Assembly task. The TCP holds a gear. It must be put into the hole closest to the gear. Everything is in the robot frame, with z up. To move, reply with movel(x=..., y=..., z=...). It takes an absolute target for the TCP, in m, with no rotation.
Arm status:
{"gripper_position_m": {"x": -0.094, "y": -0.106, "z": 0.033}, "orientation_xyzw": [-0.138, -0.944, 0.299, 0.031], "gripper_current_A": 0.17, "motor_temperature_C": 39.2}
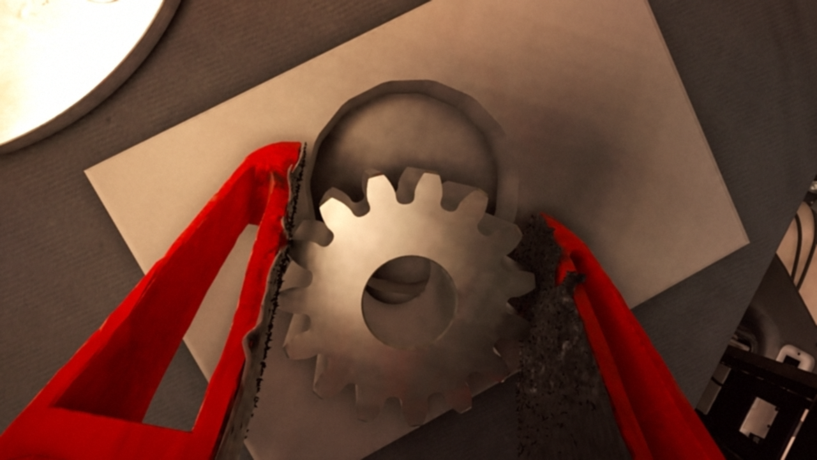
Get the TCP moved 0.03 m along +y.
movel(x=-0.094, y=-0.076, z=0.033)
